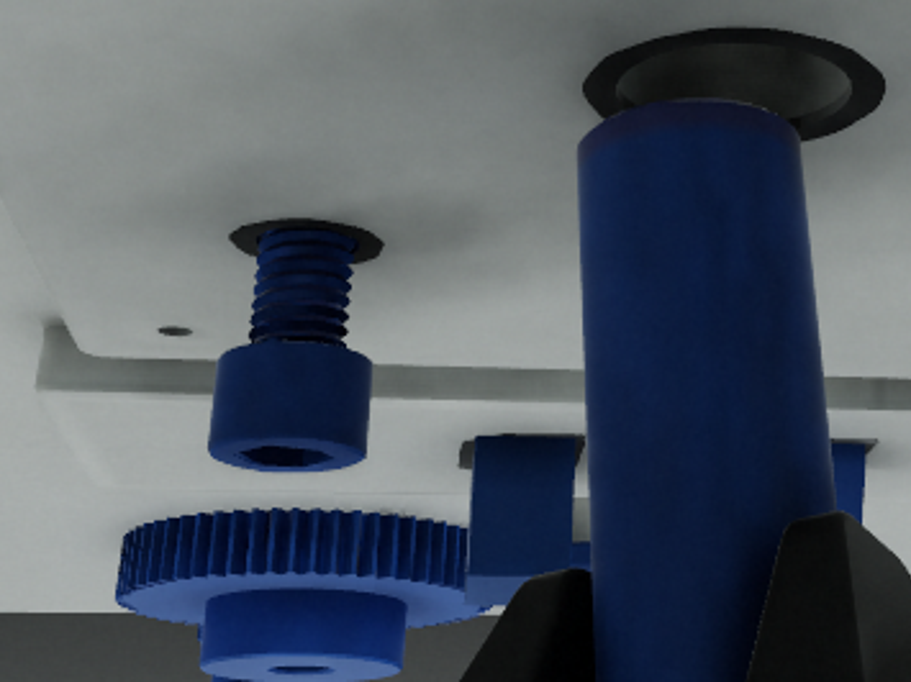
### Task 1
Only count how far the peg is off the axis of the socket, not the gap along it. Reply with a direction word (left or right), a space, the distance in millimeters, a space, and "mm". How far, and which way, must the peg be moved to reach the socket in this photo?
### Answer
right 3.3 mm
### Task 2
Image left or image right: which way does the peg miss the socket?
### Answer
Image left
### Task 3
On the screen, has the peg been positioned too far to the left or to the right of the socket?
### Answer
It has been positioned too far to the left.
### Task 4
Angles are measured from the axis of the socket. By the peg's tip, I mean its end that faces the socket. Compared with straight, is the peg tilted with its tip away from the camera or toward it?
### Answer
It's tilted with its tip away from the camera.
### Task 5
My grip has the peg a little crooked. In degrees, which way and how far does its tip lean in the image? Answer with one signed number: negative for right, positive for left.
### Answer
3°
